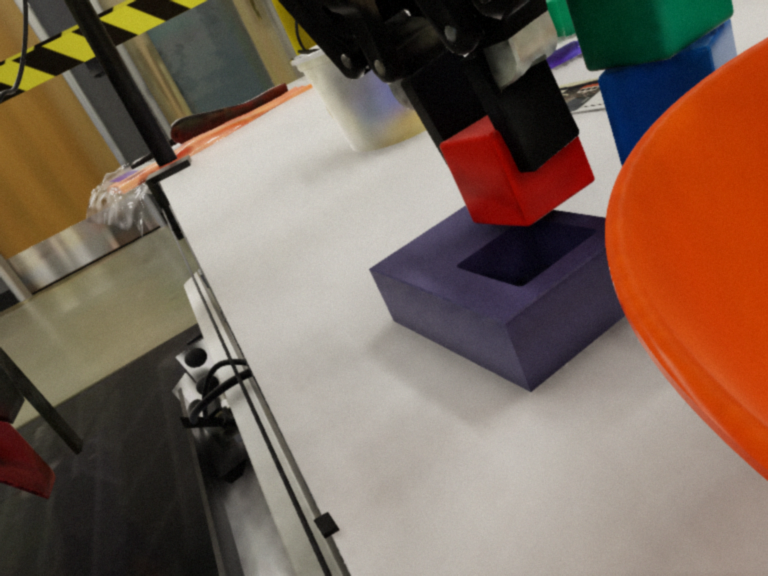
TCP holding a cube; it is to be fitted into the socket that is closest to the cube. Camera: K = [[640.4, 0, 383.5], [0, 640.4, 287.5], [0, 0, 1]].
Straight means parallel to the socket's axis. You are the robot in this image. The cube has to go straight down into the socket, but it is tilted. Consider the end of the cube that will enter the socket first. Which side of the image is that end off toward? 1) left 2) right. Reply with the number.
2
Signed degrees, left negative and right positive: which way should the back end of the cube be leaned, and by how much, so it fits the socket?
+4°
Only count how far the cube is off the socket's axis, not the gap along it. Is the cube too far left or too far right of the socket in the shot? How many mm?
Right, 6.9 mm
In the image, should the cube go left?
Yes
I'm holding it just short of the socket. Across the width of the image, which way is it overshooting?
To the right.
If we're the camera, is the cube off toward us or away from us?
away from us
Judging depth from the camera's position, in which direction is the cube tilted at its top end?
Away from the camera's position
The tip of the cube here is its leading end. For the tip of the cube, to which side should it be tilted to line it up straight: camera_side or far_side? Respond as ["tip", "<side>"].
["tip", "far_side"]
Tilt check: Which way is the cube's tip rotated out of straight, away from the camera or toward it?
The tip is rotated 5° toward the camera.
